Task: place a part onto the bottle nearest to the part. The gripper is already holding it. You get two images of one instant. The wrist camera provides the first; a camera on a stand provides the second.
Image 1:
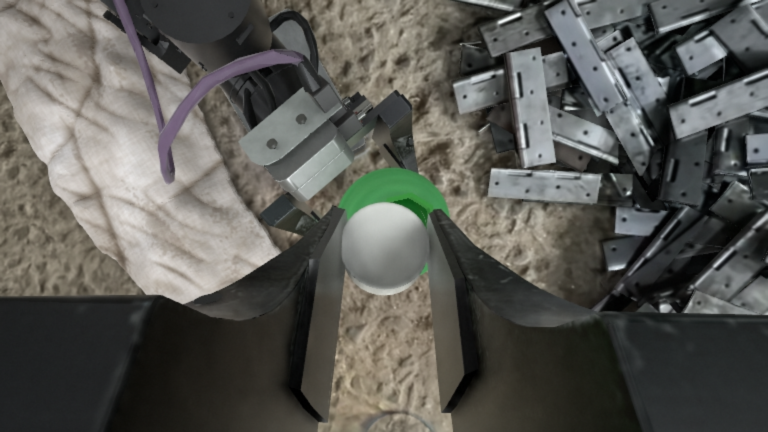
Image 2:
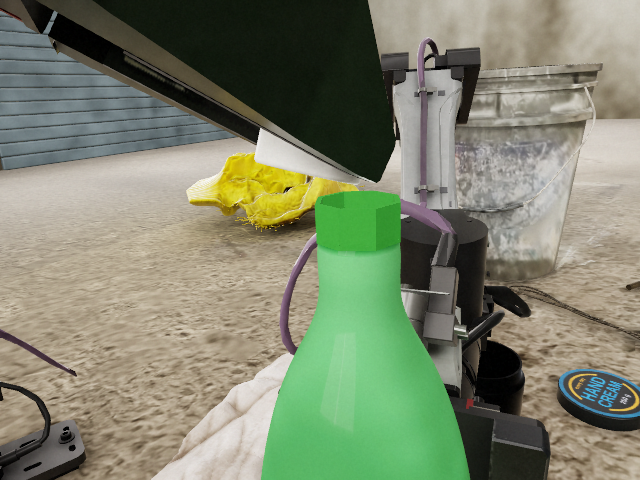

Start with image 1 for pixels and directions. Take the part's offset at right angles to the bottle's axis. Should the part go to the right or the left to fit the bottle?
It should go to the right.

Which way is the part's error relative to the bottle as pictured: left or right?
Left

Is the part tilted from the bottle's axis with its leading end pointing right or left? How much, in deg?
0.1 deg right

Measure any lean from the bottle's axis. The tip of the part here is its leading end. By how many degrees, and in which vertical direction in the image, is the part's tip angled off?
17.3° down

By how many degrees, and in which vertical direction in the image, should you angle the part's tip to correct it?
17.3° up

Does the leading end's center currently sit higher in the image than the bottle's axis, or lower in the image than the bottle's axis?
Lower
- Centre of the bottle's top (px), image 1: [406, 224]
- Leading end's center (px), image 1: [384, 254]
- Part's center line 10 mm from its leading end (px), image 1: [384, 247]
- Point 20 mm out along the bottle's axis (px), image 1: [411, 224]
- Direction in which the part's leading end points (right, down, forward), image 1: [-0.02, 0.32, 0.95]
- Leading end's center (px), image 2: [306, 173]
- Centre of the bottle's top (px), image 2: [357, 199]
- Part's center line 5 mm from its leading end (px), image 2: [310, 155]
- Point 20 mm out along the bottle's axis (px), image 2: [355, 125]
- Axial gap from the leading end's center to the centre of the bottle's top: 7 mm
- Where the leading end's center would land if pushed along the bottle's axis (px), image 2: [308, 199]
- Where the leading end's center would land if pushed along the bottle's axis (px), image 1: [383, 252]
